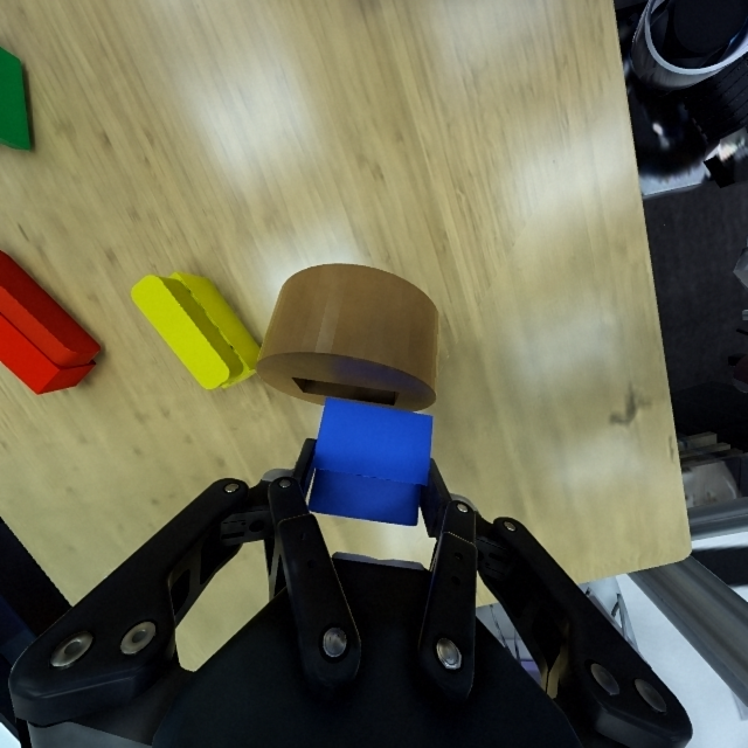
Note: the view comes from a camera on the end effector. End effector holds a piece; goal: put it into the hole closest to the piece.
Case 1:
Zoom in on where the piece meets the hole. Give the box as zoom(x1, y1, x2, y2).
zoom(270, 290, 600, 620)
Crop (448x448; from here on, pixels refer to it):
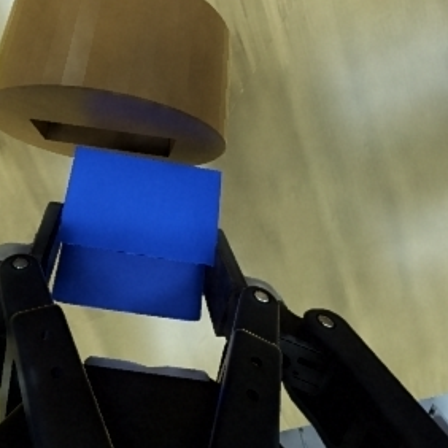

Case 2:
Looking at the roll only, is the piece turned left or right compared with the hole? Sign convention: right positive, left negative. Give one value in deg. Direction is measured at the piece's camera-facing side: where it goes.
5

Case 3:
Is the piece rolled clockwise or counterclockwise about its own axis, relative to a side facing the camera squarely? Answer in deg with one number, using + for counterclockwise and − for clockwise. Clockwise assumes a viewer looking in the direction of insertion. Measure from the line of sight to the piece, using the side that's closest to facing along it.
-6

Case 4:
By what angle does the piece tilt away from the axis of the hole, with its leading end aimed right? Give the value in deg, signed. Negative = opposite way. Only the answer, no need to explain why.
0

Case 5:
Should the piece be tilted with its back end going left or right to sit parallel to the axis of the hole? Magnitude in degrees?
0°

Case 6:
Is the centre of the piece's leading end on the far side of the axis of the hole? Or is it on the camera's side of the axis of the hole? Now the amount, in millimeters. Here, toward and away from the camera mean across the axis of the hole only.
Unclear from this view: probably between 1 mm to the camera's side and 11 mm to the far side. I'd look again from closer, or from another side.

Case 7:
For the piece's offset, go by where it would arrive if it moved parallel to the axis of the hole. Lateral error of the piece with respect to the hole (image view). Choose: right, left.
Right

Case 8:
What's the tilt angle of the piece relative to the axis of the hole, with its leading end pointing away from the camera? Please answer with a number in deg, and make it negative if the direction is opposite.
-1
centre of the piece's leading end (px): (145, 165)
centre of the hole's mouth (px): (104, 139)
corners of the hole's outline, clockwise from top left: (28, 118), (176, 139), (168, 157), (45, 139)
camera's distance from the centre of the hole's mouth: 16.4 cm
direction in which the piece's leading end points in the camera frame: [0.15, -0.93, 0.35]
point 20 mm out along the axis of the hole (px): (96, 181)
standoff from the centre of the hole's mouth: 9 mm
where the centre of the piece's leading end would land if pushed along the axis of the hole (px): (147, 147)
